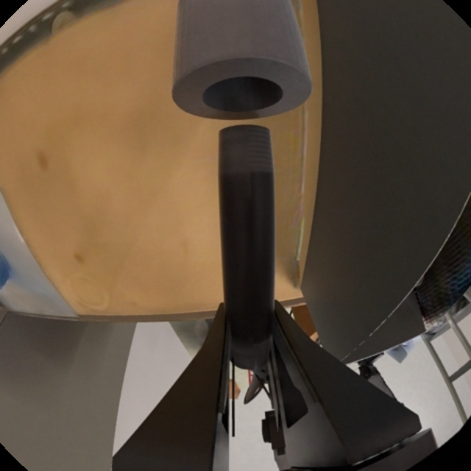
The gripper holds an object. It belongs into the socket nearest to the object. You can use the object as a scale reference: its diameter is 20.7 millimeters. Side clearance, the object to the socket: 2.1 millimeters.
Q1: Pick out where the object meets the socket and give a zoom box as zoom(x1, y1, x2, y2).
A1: zoom(60, 70, 350, 360)
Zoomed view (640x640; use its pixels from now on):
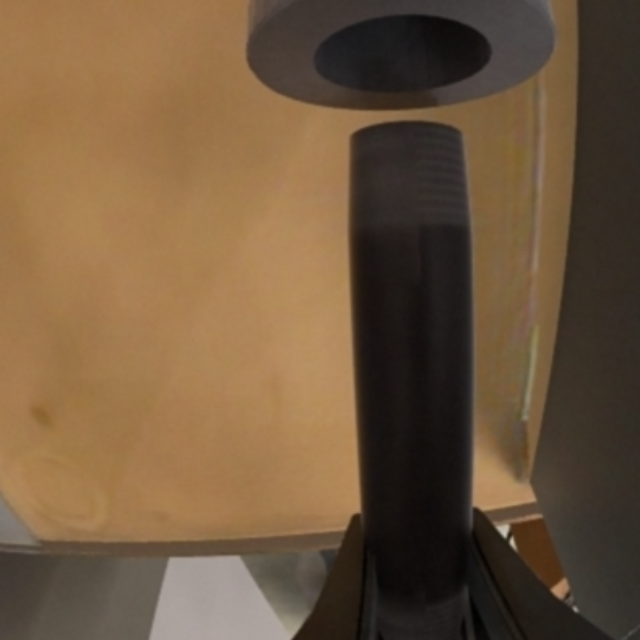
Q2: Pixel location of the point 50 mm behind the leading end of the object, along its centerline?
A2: x=415, y=427
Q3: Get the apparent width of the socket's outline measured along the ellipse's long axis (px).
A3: 178 px
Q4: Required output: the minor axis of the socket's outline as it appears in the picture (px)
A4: 77 px
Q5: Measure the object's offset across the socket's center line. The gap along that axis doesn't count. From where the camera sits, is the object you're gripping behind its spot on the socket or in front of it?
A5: Behind
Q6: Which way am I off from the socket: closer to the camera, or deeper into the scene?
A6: Deeper into the scene.
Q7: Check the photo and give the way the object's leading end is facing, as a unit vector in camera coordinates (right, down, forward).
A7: [-0.04, -0.98, -0.18]
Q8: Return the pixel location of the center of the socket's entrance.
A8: x=402, y=59
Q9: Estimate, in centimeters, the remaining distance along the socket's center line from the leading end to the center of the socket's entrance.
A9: 0.74 cm
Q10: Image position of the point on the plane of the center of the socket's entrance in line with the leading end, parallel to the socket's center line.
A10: x=403, y=99
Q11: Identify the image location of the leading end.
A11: x=406, y=138
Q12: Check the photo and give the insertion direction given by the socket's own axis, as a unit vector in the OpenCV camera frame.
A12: [-0.06, -0.98, -0.17]
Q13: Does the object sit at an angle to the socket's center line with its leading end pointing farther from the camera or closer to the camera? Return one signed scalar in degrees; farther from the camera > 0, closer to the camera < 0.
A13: -1
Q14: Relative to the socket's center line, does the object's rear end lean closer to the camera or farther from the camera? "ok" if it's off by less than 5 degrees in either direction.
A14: ok
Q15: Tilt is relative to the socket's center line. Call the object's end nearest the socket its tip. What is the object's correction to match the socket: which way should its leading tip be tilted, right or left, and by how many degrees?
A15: Left, 2 degrees
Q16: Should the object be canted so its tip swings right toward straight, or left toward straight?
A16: Left
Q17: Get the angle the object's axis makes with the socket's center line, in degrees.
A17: 2 degrees
